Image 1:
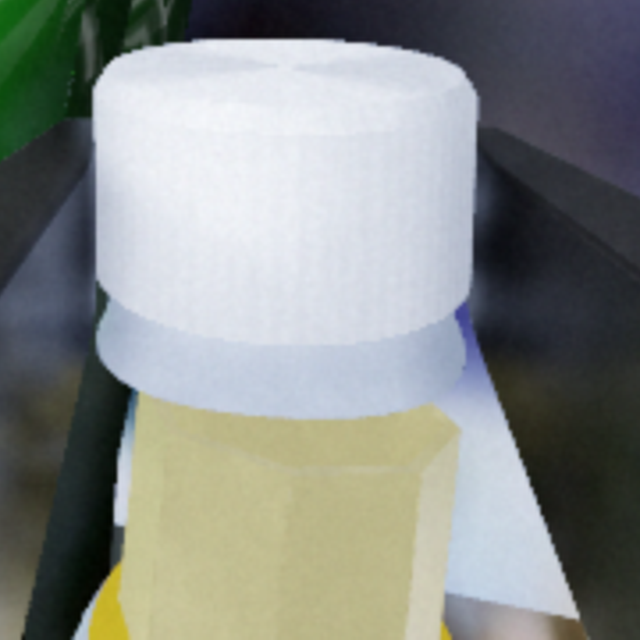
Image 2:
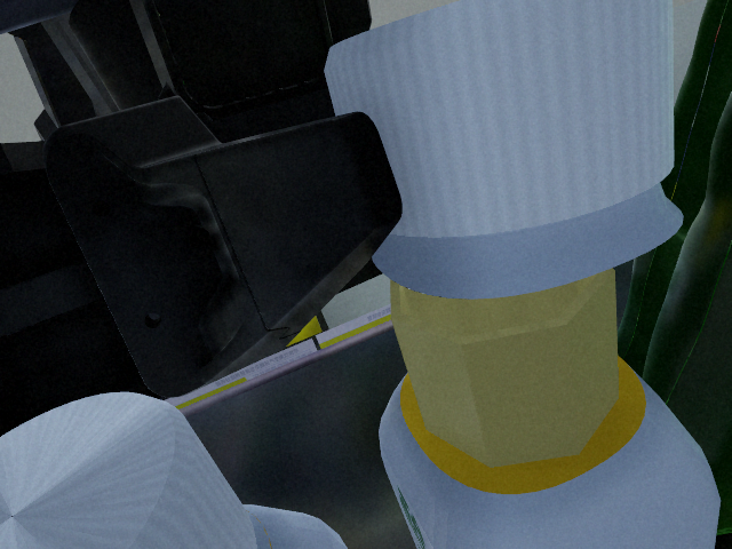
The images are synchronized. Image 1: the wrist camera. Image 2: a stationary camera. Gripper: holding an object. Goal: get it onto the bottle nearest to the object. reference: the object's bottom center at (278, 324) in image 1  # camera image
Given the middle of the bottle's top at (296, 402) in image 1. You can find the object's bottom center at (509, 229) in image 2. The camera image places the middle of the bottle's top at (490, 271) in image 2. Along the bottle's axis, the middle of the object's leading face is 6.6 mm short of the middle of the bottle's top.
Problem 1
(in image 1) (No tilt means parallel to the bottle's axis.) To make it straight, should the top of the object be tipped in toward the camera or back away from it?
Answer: It should be tipped 6.6 degrees back away from the camera.
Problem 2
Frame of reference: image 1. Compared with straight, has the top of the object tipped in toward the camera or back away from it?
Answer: It has tipped 6.6 degrees in toward the camera.
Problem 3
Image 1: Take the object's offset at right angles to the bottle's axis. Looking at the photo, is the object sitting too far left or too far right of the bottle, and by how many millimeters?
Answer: Too far left, 2.5 mm
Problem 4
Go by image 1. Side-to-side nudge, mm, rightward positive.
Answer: 2.5 mm
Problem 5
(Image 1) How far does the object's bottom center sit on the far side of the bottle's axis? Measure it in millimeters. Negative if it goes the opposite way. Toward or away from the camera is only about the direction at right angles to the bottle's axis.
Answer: 2.5
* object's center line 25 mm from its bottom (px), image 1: (282, 80)
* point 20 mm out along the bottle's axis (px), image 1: (316, 200)
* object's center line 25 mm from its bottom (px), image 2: (480, 21)
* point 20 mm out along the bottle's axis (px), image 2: (465, 133)
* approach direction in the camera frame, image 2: [0.27, 0.83, 0.49]
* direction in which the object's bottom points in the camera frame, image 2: [0.24, 0.90, 0.37]
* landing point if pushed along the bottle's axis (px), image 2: (515, 270)
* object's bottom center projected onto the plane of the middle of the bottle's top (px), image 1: (272, 389)
